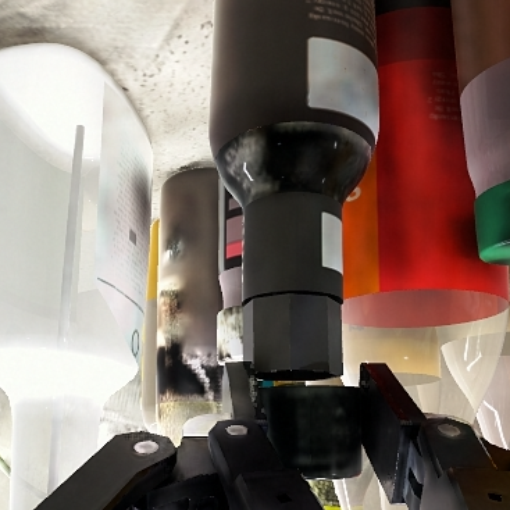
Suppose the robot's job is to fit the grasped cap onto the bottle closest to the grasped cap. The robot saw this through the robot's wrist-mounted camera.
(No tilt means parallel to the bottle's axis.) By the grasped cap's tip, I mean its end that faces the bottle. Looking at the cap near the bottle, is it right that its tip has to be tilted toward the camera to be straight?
No
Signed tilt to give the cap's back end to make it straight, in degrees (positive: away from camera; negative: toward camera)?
-4°
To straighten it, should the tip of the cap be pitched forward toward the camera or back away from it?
The tip should be pitched back away from the camera.
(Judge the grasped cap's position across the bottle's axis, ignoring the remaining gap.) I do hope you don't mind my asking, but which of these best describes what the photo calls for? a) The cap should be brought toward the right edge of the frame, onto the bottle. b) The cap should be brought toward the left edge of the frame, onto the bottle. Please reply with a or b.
b
